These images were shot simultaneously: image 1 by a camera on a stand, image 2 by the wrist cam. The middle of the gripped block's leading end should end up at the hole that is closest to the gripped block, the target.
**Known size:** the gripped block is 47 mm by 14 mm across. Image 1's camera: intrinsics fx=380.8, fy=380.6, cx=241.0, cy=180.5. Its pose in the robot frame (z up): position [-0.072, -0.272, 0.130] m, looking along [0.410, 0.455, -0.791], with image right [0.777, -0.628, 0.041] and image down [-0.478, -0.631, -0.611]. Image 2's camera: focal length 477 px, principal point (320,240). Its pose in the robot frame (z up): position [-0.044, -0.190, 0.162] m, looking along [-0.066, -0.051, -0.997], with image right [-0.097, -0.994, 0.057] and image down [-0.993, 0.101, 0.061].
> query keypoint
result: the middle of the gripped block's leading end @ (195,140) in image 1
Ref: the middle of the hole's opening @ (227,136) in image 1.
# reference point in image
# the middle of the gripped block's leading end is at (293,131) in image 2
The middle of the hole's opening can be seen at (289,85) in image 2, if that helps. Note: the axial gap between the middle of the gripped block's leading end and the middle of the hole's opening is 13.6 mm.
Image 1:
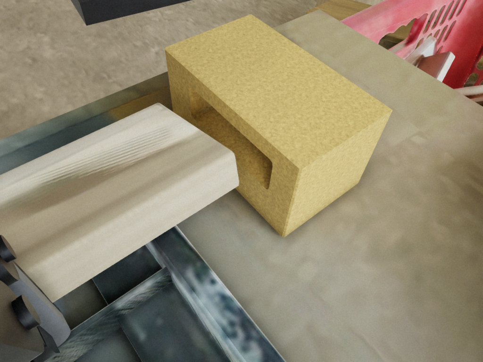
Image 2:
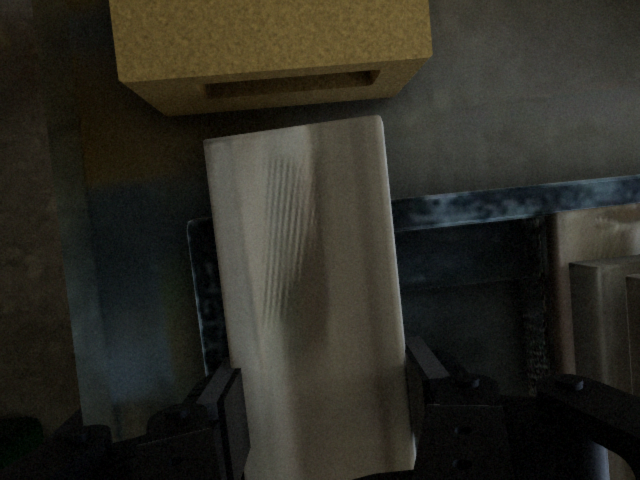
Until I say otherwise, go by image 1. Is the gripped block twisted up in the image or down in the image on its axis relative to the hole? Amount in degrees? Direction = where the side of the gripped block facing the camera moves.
up, 14 deg

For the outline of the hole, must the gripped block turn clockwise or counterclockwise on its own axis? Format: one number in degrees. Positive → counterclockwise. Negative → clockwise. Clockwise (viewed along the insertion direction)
-14

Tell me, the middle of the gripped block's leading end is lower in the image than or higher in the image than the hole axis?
higher

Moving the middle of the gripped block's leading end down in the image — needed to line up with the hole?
yes

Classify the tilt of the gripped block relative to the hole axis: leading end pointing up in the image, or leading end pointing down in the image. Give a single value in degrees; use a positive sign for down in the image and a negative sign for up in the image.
0

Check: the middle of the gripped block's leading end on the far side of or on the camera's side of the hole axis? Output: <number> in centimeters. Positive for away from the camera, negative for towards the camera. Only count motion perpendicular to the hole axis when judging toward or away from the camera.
-0.5

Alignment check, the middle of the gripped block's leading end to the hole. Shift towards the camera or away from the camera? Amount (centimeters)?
away, 0.5 cm

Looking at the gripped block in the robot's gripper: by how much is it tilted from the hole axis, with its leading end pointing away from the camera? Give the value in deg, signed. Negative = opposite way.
1

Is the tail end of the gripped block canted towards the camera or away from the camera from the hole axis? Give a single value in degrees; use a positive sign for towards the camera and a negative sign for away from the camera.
1

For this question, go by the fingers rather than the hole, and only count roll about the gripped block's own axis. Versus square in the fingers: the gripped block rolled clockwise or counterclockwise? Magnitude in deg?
counterclockwise, 11 deg
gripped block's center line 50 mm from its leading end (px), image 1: (56,214)
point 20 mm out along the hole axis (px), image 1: (182,160)
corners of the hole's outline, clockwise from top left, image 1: (188,84), (273,162), (268,191), (191,116)
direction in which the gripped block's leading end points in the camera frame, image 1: [0.77, -0.48, 0.42]
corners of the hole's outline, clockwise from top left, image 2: (194,84), (382,69), (372,85), (205,99)
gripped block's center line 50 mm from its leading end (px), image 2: (314,314)
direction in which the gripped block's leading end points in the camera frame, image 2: [-0.11, -0.99, -0.06]
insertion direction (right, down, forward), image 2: [-0.10, -0.99, -0.07]
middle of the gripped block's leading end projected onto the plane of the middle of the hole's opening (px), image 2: (288,79)
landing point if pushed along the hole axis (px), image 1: (227,124)
